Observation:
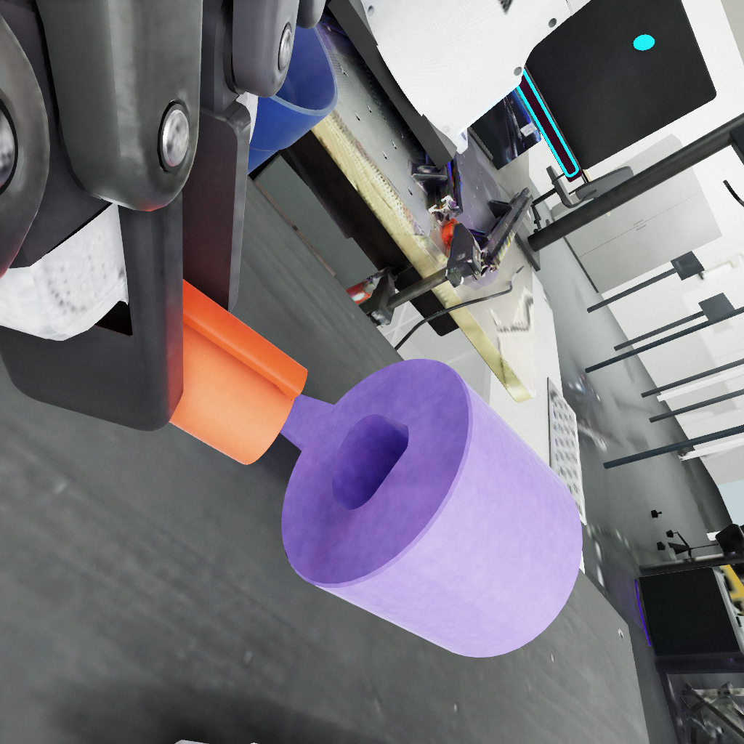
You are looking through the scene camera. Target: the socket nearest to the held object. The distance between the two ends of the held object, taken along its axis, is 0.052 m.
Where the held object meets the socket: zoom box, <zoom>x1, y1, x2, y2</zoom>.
<zoom>130, 270, 520, 660</zoom>
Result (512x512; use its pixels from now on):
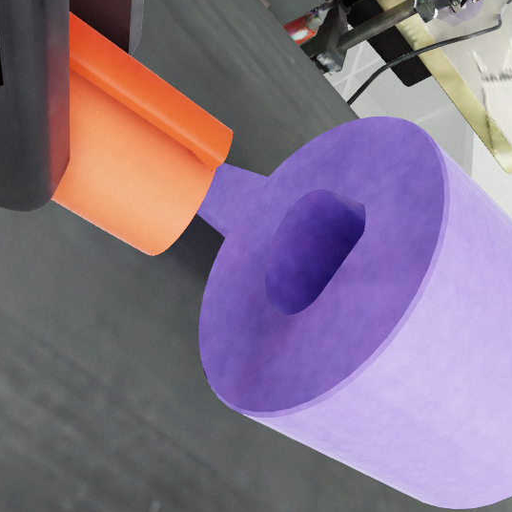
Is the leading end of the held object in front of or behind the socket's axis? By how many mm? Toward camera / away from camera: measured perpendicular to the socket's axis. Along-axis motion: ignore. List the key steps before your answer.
Leading end at (187, 185), socket at (307, 245)
Gap along the axis ≈ 26.4 mm
Pushed straight in, it lands at (309, 271)
Its miss has a component of 16.3 px toward the viewer
Scale that way ≈ 3.46 px/mm
Offset = 16.3 / 3.46 = 4.7 mm
=> In front, 4.7 mm
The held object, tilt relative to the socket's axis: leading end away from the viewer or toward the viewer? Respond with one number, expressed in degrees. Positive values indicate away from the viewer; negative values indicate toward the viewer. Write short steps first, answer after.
Leading end at (187, 185)
10 mm back along its center line: (128, 147)
If it were straight, that would be at (130, 145)
The difference has a component of 0.9 px away from the viewer
At about 2.06 px/mm, that's 0.9 / 2.06 = 0.4 mm
Its tail end leans asin(0.4 / 10) = 2° that way, so its leading end points toward the viewer
=> -2
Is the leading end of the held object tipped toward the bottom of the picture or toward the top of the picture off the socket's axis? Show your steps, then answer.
Leading end at (187, 185)
10 mm back along its center line: (128, 147)
If it were straight, that would be at (130, 145)
The difference has a component of 2.5 px toward the bottom of the picture
At about 7.54 px/mm, that's 2.5 / 7.54 = 0.3 mm
Its tail end leans asin(0.3 / 10) = 2° that way, so its leading end points toward the top of the picture
=> Up
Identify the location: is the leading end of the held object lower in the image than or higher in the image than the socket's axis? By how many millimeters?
Lower, 3.4 mm
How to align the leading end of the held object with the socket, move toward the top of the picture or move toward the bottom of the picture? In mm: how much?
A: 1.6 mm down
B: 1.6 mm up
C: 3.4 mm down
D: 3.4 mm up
D
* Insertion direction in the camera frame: [0.66, 0.58, 0.48]
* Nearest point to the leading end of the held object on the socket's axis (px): (191, 160)
